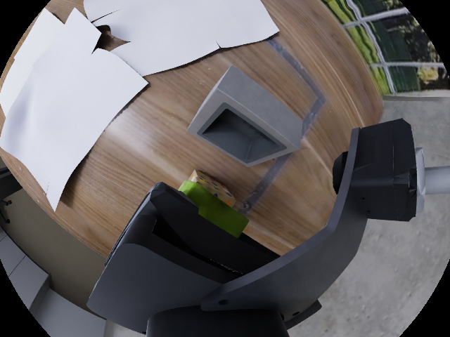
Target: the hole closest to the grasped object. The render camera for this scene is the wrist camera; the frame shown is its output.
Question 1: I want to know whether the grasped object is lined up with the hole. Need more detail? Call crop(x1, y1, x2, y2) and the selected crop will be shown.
crop(150, 60, 340, 250)
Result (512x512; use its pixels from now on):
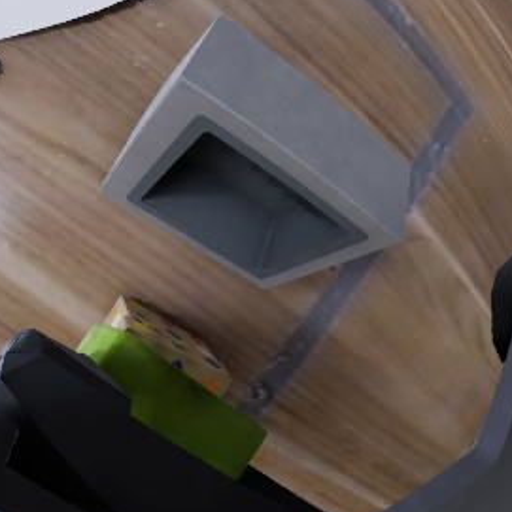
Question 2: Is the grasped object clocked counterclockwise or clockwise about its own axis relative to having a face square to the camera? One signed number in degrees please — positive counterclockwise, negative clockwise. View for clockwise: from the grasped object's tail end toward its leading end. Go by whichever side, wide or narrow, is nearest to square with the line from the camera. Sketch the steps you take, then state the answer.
Across its leading end, its midline runs from (108, 324) to (234, 413)
Square to the camera, that would run from (107, 325) to (242, 417)
So it's rolled about 20° clockwise
So: -20
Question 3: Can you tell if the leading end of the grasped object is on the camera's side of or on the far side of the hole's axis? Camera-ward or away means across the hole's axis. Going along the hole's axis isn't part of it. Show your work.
Leading end at (174, 372), hole at (237, 214)
Gap along the axis ≈ 58.2 mm
Pushed straight in, it lands at (228, 233)
Its miss has a component of 20.5 px away from the camera
Scale that way ≈ 1.38 px/mm
Offset = 20.5 / 1.38 = 14.9 mm
So: Far side
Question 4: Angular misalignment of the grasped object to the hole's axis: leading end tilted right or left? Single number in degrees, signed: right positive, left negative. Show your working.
Leading end at (174, 372)
10 mm back along its center line: (158, 396)
If it were straight, that would be at (164, 398)
The difference has a component of 6.6 px left
At about 2.95 px/mm, that's 6.6 / 2.95 = 2.2 mm
Its tail end leans asin(2.2 / 10) = 13° that way, so its leading end points right
So: 13
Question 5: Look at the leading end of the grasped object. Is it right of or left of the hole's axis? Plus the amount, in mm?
Left, 0.7 mm
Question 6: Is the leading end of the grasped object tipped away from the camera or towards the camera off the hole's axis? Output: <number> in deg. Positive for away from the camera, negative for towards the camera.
-7
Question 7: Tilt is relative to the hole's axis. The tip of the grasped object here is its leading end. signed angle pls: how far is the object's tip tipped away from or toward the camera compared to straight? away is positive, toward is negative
-7°
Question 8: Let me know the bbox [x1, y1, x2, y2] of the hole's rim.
[139, 129, 351, 272]
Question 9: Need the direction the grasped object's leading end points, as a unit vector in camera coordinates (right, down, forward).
[0.55, -0.80, 0.24]
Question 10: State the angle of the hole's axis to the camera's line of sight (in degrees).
57°
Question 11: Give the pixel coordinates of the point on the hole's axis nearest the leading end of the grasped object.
(180, 364)
